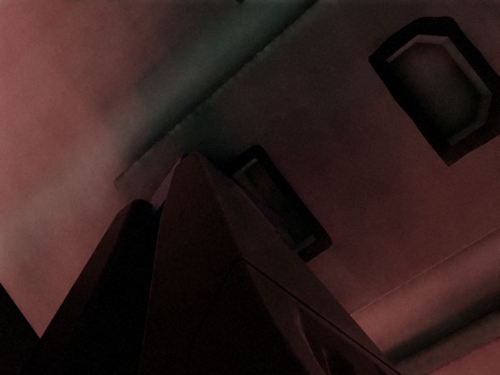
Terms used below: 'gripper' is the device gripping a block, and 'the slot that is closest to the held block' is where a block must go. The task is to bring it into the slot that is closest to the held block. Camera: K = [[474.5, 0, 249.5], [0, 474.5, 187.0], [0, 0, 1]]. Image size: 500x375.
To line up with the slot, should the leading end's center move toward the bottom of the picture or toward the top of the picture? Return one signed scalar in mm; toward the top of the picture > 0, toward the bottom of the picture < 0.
-1
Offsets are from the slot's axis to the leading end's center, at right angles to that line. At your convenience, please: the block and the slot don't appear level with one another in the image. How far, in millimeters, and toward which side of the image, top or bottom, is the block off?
Toward the top, 1 mm
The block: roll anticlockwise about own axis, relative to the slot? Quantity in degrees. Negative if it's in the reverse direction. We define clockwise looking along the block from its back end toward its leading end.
13
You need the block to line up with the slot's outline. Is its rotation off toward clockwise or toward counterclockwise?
It's off toward counterclockwise.
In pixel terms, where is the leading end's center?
[236, 200]
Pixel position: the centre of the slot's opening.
[270, 209]
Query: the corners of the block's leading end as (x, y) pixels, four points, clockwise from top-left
[210, 157], [283, 220], [262, 243], [191, 182]
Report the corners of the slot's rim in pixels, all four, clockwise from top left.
[225, 179], [255, 156], [317, 240], [286, 261]
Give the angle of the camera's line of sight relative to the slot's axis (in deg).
19 deg
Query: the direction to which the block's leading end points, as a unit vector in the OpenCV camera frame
[0.27, -0.18, 0.94]
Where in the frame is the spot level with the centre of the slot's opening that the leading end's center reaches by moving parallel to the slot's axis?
[238, 199]
